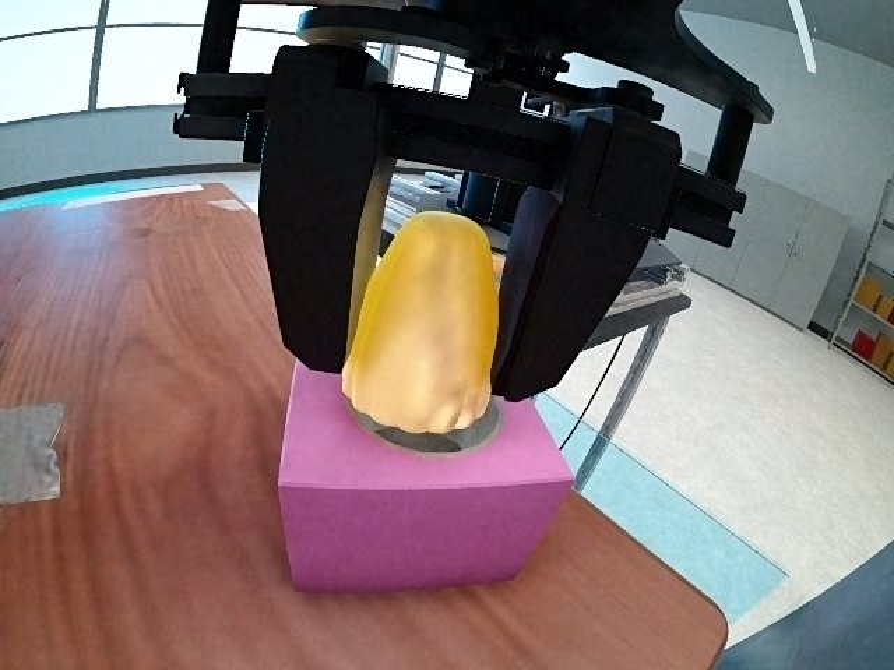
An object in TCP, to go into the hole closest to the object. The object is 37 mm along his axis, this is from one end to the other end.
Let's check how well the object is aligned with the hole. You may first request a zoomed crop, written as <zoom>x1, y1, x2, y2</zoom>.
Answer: <zoom>210, 130, 610, 530</zoom>
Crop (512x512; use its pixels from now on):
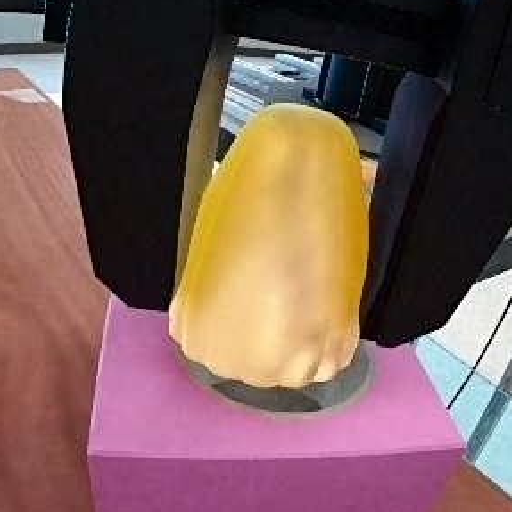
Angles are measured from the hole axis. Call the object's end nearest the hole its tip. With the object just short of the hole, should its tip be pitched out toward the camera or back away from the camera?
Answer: Back away from the camera
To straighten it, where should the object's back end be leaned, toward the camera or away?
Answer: It should be leaned toward the camera.
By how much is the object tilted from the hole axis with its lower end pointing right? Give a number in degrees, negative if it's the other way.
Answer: 0
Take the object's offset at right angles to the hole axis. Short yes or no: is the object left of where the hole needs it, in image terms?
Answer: Yes
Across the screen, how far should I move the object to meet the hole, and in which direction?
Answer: 2.7 mm to the right
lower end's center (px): (263, 333)
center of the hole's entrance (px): (277, 344)
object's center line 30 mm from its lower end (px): (298, 155)
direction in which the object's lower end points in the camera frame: [-0.20, 0.90, 0.39]
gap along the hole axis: 0.25 cm
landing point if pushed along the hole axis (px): (261, 345)
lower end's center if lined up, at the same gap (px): (280, 332)
